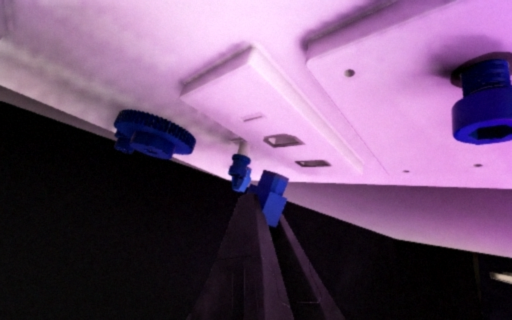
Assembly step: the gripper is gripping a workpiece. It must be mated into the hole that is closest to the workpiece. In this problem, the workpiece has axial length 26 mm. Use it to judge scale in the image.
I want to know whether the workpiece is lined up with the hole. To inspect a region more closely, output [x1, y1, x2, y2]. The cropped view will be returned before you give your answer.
[230, 110, 340, 220]
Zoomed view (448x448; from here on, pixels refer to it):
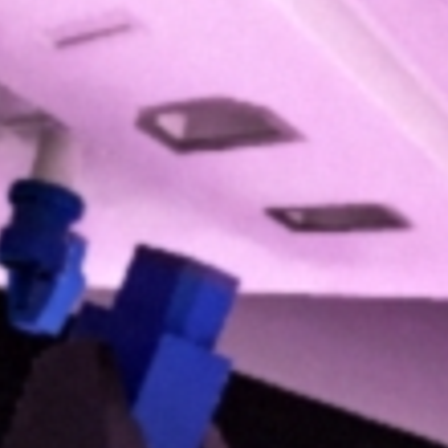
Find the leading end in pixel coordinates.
(183, 259)
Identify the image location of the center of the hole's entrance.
(209, 126)
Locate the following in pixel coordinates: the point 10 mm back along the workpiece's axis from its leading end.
(156, 326)
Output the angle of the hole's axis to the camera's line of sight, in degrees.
67
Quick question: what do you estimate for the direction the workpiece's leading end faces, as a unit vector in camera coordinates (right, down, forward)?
[0.39, -0.92, 0.11]
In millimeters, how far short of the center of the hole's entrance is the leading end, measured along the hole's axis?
19.5 mm
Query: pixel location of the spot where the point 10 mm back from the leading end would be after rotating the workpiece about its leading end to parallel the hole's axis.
(169, 329)
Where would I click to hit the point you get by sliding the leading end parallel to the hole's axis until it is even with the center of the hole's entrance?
(210, 131)
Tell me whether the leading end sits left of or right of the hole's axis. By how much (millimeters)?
0.3 mm right
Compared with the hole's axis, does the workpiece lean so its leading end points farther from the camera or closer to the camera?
Closer
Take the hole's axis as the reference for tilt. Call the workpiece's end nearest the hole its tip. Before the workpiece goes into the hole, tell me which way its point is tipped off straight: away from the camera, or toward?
Toward
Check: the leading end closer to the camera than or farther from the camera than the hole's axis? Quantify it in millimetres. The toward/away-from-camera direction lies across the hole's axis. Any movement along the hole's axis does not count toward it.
1.8 mm farther
